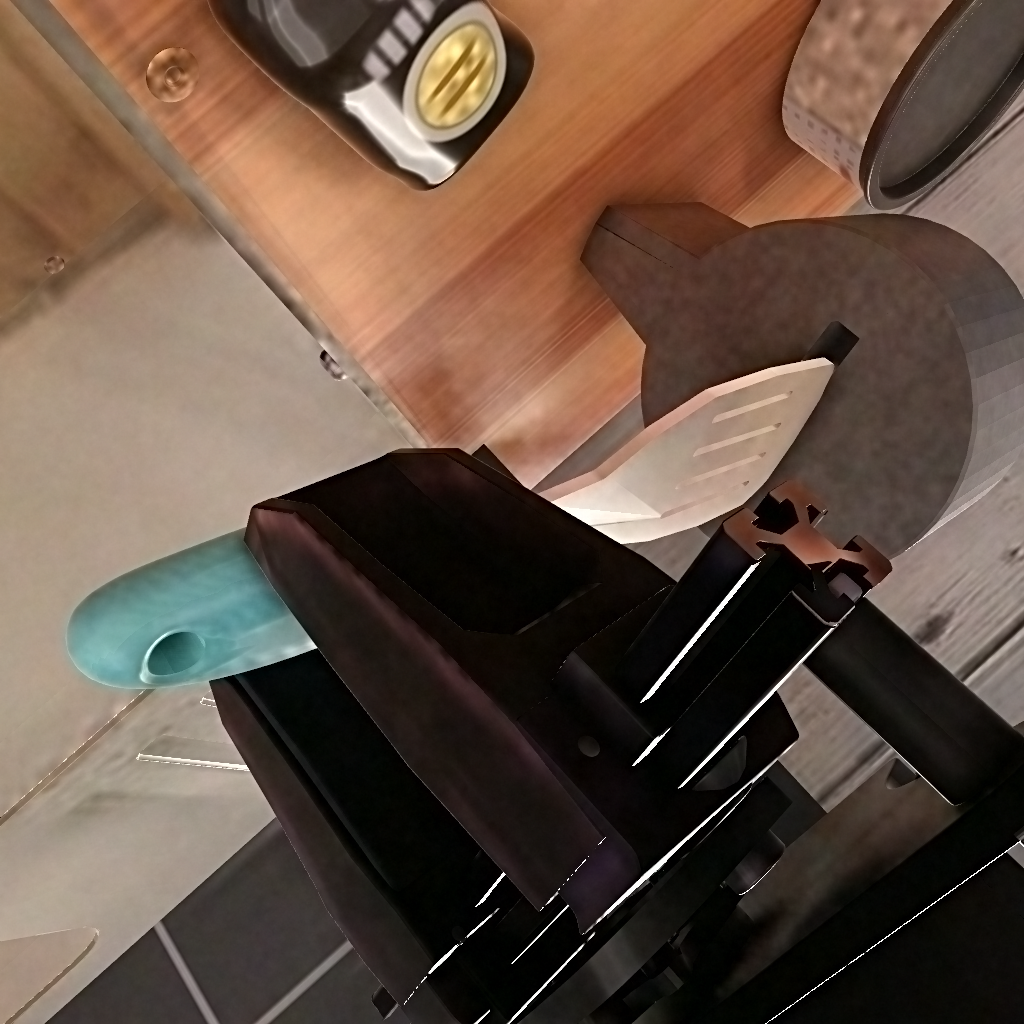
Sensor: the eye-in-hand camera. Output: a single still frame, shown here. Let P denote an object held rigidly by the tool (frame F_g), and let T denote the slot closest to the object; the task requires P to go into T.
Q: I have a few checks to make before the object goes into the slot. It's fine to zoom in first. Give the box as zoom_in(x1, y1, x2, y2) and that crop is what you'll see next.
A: zoom_in(470, 150, 1000, 680)
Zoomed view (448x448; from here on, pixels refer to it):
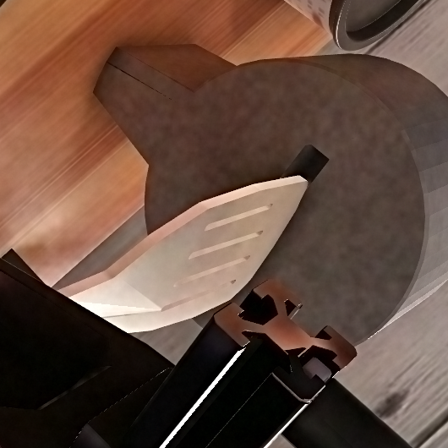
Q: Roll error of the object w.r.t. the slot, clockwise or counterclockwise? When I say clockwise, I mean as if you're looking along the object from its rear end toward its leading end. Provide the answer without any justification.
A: counterclockwise
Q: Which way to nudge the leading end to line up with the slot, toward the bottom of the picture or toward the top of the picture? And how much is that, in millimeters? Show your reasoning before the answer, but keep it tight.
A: Leading end at (274, 236), slot at (267, 217)
Gap along the axis ≈ 0.5 mm
Pushed straight in, it lands at (275, 235)
Its miss has a component of 20.5 px toward the bottom of the picture
Scale that way ≈ 4.26 px/mm
Offset = 20.5 / 4.26 = 4.8 mm
=> 4.8 mm up
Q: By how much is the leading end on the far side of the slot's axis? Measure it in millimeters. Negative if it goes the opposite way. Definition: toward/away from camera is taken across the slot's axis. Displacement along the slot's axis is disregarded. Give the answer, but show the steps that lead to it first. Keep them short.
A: Leading end at (274, 236), slot at (267, 217)
Gap along the axis ≈ 0.5 mm
Pushed straight in, it lands at (275, 235)
Its miss has a component of 1.2 px to the near side
Scale that way ≈ 3.91 px/mm
Offset = 1.2 / 3.91 = 0.3 mm
=> -0.3
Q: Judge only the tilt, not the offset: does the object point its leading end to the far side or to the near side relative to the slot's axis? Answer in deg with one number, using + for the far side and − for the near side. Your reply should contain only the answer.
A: -1
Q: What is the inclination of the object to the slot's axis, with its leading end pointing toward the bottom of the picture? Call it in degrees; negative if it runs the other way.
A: 2
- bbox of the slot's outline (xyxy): [213, 141, 329, 284]
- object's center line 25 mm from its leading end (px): (216, 255)
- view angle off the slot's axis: 29°
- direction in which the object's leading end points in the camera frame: [0.70, -0.22, 0.68]
